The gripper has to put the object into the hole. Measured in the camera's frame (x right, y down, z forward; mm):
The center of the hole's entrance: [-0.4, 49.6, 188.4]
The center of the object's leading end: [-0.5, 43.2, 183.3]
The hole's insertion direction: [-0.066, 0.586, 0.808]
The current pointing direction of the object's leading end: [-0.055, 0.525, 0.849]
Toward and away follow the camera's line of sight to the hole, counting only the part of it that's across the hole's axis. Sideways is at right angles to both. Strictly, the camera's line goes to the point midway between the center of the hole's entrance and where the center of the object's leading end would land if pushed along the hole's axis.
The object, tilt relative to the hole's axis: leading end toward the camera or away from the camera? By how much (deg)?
Away, 4.2°

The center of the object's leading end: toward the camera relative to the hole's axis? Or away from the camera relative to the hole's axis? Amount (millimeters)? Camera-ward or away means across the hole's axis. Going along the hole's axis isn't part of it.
Away, 2 mm

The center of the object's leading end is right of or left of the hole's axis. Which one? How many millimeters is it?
Left, 1 mm
